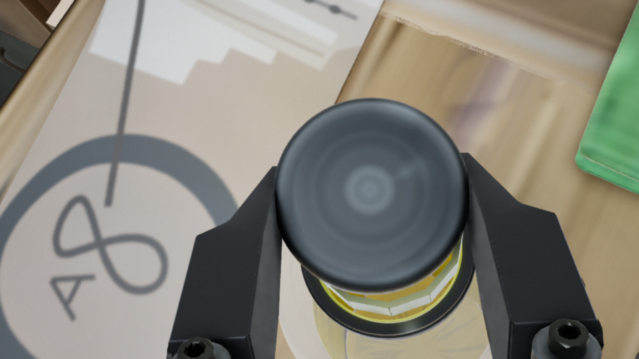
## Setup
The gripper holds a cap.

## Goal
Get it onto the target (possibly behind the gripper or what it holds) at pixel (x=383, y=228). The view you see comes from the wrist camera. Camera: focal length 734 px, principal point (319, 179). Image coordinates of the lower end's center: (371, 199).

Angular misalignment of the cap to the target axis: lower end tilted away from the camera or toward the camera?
Away
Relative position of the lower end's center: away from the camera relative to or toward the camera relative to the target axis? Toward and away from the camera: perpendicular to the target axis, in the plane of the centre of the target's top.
Away
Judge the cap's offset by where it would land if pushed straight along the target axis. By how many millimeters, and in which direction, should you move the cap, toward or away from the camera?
5.5 mm toward the camera
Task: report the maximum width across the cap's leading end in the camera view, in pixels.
190
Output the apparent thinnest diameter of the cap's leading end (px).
186
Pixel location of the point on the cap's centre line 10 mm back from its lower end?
(369, 192)
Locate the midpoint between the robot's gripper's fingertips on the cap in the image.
(370, 167)
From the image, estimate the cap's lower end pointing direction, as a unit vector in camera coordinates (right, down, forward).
[0.09, 0.17, 0.98]
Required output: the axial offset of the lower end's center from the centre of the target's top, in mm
5.3
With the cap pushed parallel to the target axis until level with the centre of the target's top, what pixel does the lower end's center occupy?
(373, 206)
